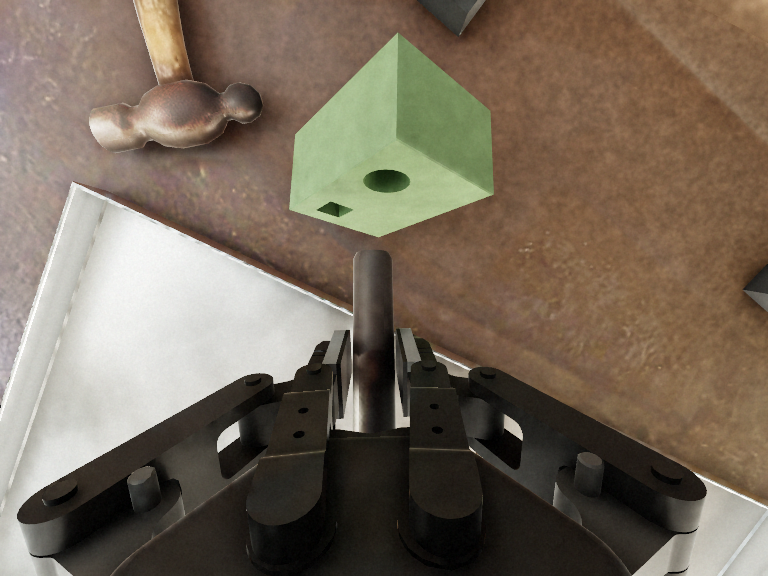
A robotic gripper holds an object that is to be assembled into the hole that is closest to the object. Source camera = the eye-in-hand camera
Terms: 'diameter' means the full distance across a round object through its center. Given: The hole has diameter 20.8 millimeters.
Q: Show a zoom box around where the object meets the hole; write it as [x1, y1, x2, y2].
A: [200, 70, 490, 360]
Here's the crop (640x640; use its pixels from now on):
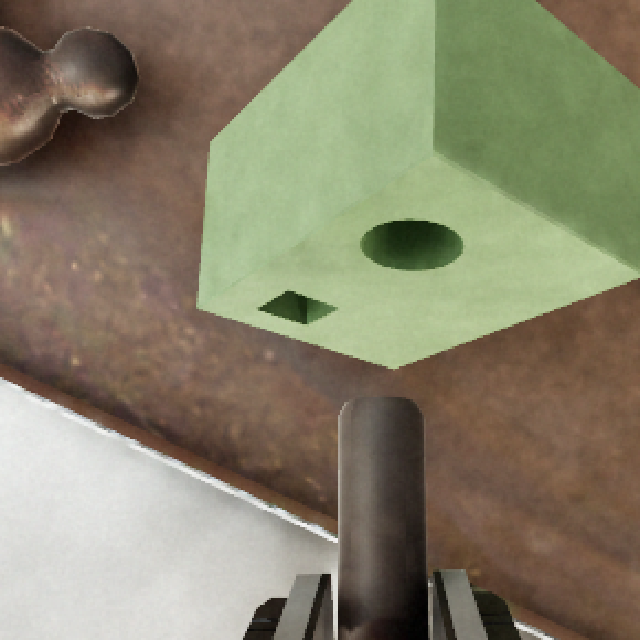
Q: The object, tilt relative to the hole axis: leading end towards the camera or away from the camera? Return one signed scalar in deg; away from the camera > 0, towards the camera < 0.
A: -5
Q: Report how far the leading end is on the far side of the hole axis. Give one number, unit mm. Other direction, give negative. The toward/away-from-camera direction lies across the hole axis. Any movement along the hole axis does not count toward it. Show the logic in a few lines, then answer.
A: Leading end at x=381, y=404, hole at x=412, y=247
Gap along the axis ≈ 30.0 mm
Pushed straight in, it lands at x=385, y=269
Its miss has a component of 23.6 px away from the camera
Scale that way ≈ 2.29 px/mm
Offset = 23.6 / 2.29 = 10.3 mm
Answer: 10.3
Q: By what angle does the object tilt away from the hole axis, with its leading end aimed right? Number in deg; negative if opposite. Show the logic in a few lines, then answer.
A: Leading end at x=381, y=404
30 mm back along its center line: x=382, y=549
If it were straight, that would be at x=376, y=548
The difference has a component of 5.3 px right
At about 4.97 px/mm, that's 5.3 / 4.97 = 1.1 mm
Its rear end leans asin(1.1 / 30) = 2° that way, so its leading end points left
Answer: -2
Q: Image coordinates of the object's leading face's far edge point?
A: x=381, y=412
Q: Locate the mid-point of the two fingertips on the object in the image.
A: x=382, y=629
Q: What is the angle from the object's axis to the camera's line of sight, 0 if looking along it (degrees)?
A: 78°
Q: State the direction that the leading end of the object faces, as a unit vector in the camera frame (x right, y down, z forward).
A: [-0.01, -0.99, 0.11]
